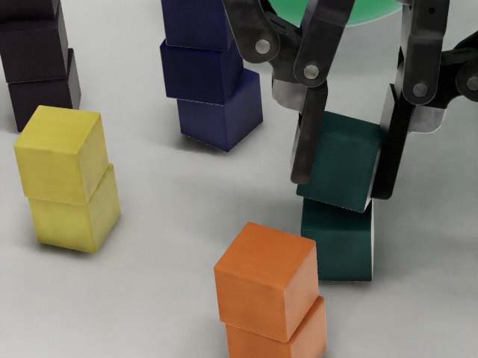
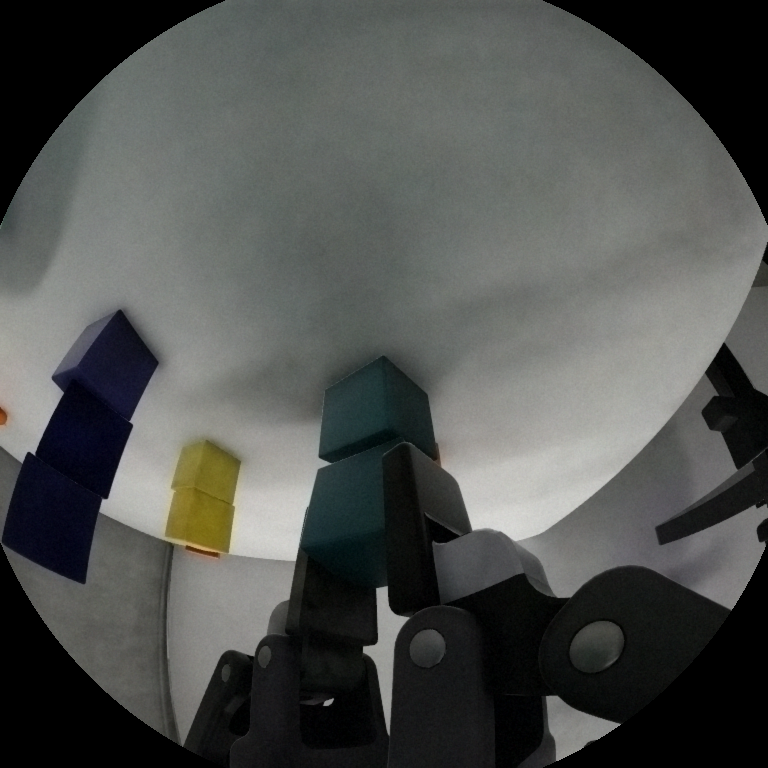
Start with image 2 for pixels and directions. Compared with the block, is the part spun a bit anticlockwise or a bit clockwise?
clockwise
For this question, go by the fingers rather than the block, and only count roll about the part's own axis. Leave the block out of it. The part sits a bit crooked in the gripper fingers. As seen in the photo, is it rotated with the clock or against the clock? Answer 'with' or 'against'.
with
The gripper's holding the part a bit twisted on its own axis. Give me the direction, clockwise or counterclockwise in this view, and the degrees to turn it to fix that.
Counterclockwise, 15°
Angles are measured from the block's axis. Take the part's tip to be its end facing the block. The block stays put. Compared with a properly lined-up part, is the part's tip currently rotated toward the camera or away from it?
The tip is rotated 23° away from the camera.
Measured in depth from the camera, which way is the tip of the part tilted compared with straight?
Away from the camera
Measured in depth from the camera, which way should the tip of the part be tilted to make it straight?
Toward the camera
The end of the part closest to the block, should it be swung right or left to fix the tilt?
It should be swung left.
